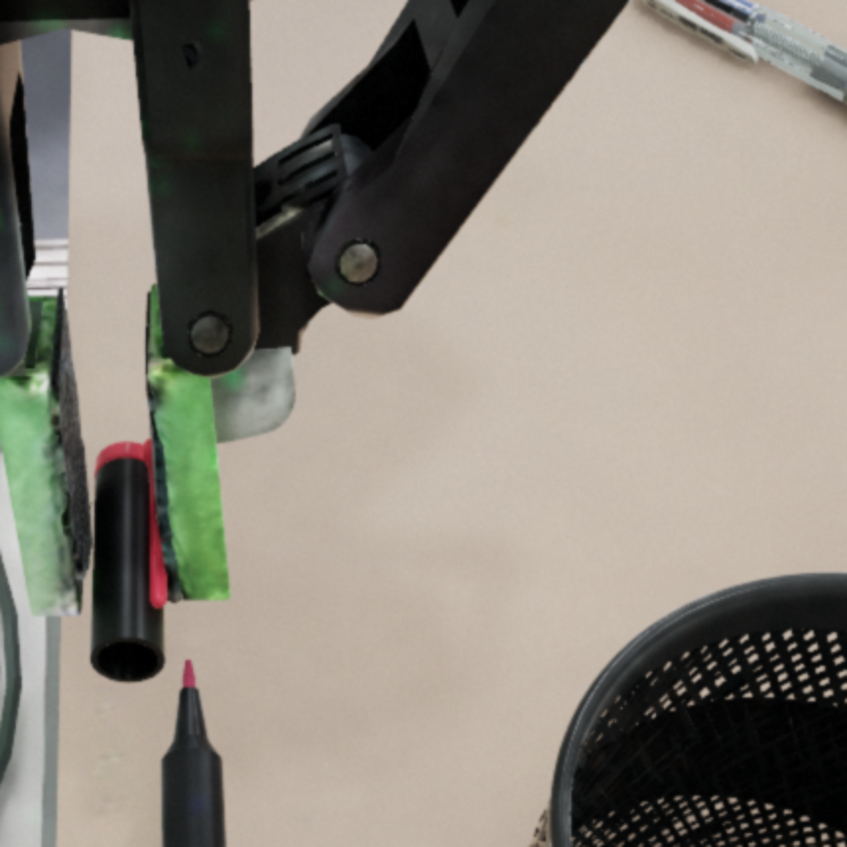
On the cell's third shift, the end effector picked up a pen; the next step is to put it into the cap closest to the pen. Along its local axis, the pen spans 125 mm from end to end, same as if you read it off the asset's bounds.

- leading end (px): [188, 659]
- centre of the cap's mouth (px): [127, 660]
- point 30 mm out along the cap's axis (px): [127, 843]
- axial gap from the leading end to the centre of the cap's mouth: 0.003 m
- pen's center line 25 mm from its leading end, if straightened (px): [191, 813]
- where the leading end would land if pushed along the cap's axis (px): [187, 643]
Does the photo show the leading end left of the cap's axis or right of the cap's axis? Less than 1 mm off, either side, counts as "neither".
right
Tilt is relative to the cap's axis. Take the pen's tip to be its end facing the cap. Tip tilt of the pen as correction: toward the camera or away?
As correction, the tip should be tilted 6° away from the camera.
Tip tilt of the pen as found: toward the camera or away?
As found, the tip is tilted 6° toward the camera.
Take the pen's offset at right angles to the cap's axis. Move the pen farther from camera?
Yes
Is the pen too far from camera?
No
